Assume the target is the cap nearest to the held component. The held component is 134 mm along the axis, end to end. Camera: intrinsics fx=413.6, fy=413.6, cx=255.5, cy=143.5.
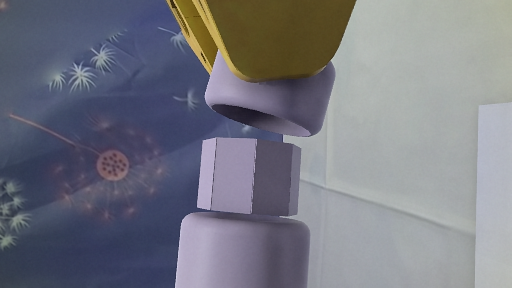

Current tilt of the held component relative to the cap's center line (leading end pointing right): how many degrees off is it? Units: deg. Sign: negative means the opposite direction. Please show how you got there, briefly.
Leading end at [252, 144]
20 mm back along its center line: [243, 264]
If it were straight, that would be at [220, 259]
The difference has a component of 23.5 px right
At about 6.03 px/mm, that's 23.5 / 6.03 = 3.9 mm
Its tail end leans asin(3.9 / 20) = 11° that way, so its leading end points left
So: -11
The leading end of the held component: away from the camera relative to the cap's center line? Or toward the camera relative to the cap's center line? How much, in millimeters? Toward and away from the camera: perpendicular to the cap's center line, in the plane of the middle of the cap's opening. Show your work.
Leading end at [252, 144], cap at [260, 121]
Gap along the axis ≈ 4.7 mm
Pushed straight in, it lands at [259, 118]
Its miss has a component of 2.4 px toward the camera
Scale that way ≈ 0.93 px/mm
Offset = 2.4 / 0.93 = 2.6 mm
So: Toward, 2.6 mm
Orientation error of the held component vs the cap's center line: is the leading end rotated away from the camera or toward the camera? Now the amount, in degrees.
Away, 1°
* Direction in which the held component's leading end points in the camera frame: [0.08, -0.99, 0.11]
